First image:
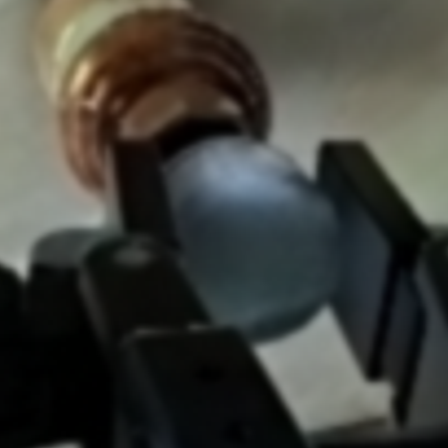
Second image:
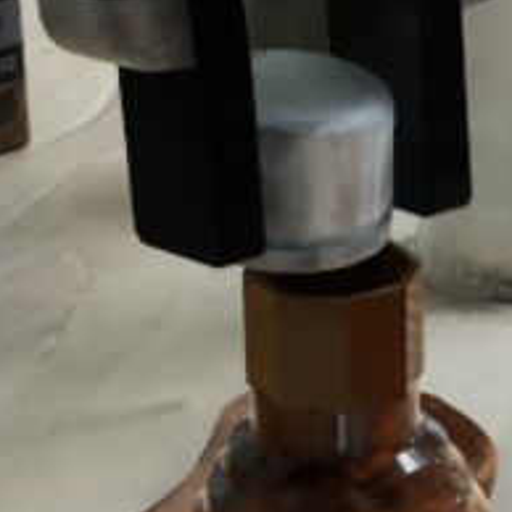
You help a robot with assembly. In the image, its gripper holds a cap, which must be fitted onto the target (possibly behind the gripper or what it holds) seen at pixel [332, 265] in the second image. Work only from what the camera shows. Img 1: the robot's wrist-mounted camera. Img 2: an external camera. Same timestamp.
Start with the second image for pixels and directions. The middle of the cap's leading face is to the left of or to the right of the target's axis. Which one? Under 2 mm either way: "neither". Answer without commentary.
Left
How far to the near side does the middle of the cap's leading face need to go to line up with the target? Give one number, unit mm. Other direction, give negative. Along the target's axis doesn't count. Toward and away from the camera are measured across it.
4
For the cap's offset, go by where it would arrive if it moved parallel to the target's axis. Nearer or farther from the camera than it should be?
farther
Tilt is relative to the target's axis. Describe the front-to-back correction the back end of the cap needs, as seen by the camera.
Leaning away from the camera
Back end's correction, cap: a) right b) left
b
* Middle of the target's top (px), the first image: (205, 177)
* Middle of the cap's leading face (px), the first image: (229, 226)
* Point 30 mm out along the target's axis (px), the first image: (246, 240)
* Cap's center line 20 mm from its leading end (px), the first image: (254, 258)
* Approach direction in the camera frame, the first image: [-0.07, -0.19, 0.98]
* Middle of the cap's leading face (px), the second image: (281, 223)
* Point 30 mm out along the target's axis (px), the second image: (327, 53)
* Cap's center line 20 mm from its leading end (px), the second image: (290, 87)
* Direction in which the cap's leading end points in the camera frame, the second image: [-0.06, 0.88, 0.47]
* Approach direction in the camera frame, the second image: [0.03, 0.91, 0.41]
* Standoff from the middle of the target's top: 5 mm
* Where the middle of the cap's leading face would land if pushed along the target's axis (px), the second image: (282, 256)
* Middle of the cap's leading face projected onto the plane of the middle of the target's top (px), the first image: (223, 217)
